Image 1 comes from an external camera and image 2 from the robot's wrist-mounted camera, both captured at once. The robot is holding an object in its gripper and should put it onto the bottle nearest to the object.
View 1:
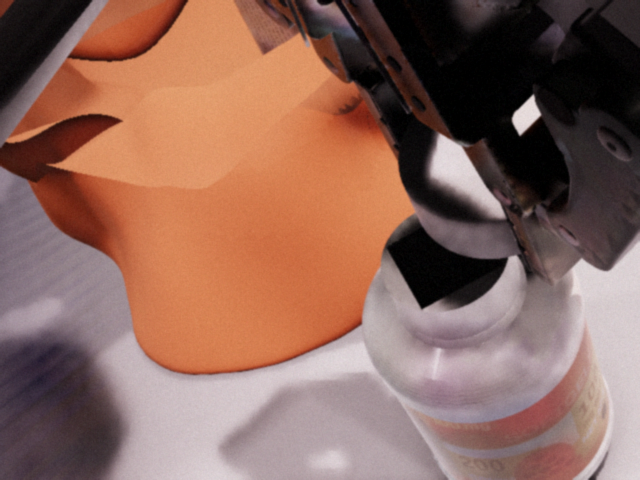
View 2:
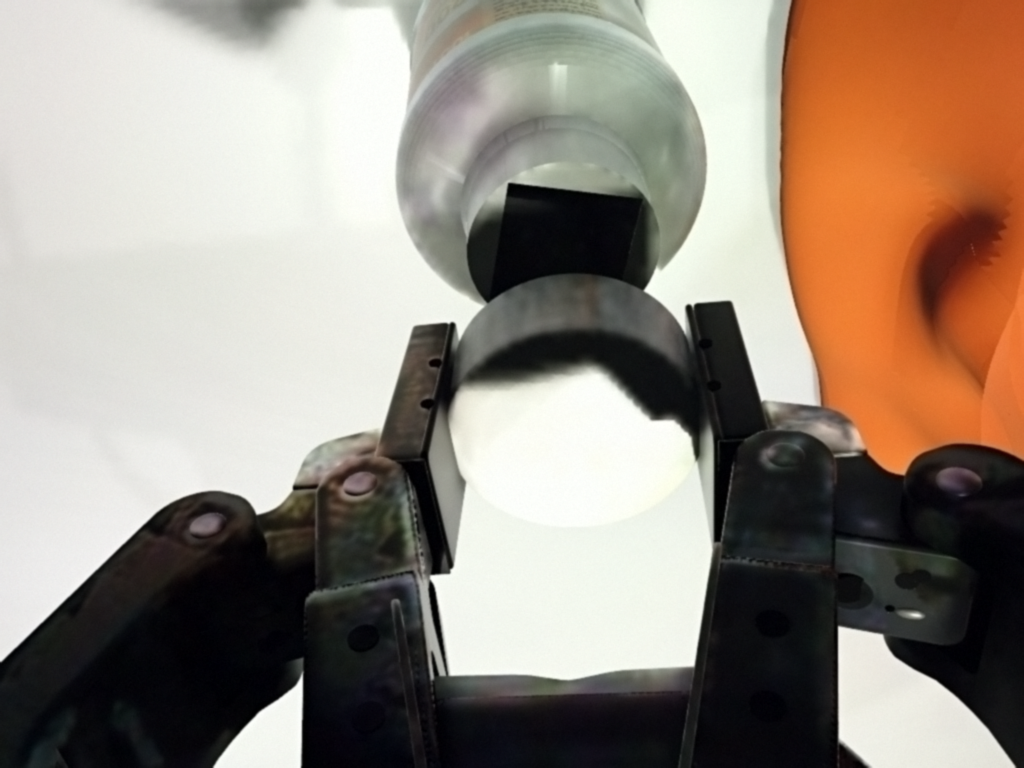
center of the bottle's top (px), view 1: [443, 254]
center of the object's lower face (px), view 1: [497, 184]
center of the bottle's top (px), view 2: [563, 252]
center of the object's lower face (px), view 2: [572, 377]
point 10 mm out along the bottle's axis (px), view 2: [569, 285]
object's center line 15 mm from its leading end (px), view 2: [574, 436]
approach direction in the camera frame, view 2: [-0.04, -0.61, 0.79]
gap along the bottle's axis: 8.2 mm
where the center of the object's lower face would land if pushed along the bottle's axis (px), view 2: [567, 348]
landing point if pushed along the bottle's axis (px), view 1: [504, 205]
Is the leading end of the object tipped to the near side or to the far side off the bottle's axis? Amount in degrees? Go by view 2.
far side, 1.4 degrees
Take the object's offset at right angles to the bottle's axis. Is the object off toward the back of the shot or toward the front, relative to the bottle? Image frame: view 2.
Toward the back
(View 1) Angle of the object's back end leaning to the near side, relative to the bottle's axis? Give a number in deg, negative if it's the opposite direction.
4.2
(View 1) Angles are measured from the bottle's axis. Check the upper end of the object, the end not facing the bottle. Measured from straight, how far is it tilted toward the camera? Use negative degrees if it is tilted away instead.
4.2°
